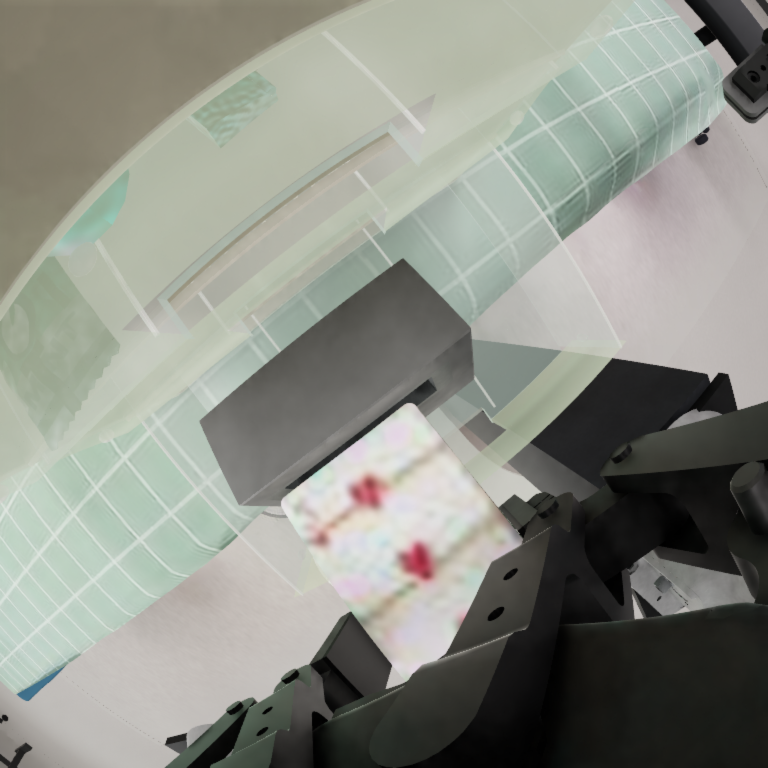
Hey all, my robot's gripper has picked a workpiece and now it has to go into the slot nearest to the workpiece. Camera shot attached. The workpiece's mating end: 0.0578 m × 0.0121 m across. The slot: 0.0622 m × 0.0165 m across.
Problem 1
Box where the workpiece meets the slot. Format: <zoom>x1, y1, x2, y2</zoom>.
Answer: <zoom>100, 280, 550, 730</zoom>
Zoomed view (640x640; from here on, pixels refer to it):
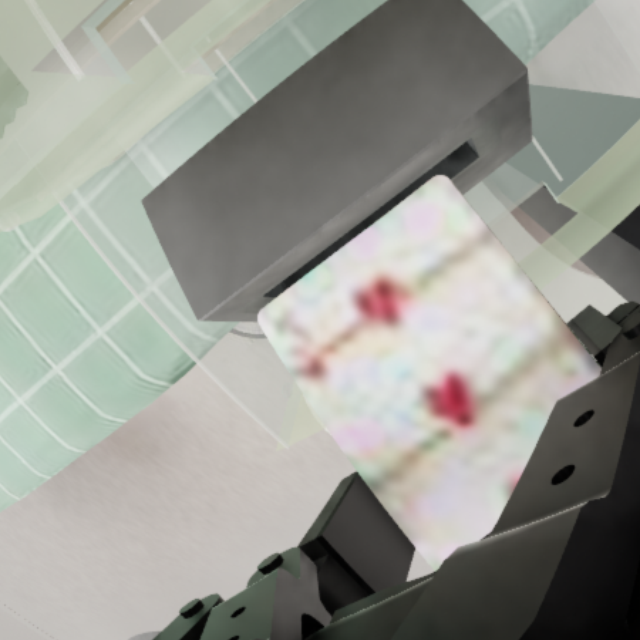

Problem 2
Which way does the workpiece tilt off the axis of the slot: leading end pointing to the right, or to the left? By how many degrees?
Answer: left, 1°

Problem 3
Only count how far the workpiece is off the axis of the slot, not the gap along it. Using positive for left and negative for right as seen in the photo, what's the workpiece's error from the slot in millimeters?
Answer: +7.8 mm

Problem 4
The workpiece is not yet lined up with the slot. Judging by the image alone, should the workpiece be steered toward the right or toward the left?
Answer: Toward the right

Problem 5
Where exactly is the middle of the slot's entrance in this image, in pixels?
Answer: (373, 225)

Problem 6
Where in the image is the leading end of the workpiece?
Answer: (350, 248)

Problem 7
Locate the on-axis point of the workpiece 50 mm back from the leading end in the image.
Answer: (474, 418)

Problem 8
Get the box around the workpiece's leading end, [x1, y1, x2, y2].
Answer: [253, 169, 446, 314]

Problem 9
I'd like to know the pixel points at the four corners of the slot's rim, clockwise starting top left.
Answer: (262, 296), (471, 137), (479, 157), (291, 299)

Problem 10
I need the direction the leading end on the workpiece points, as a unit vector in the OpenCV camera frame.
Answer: [-0.58, -0.73, 0.36]

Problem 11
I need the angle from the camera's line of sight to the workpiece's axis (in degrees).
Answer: 74°

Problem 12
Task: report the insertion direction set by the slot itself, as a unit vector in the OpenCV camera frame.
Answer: [-0.56, -0.74, 0.37]

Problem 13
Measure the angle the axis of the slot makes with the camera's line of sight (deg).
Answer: 73°

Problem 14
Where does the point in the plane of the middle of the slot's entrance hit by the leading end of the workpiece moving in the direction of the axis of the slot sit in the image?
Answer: (347, 243)

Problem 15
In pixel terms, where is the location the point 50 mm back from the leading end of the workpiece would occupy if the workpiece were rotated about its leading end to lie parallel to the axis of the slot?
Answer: (471, 421)
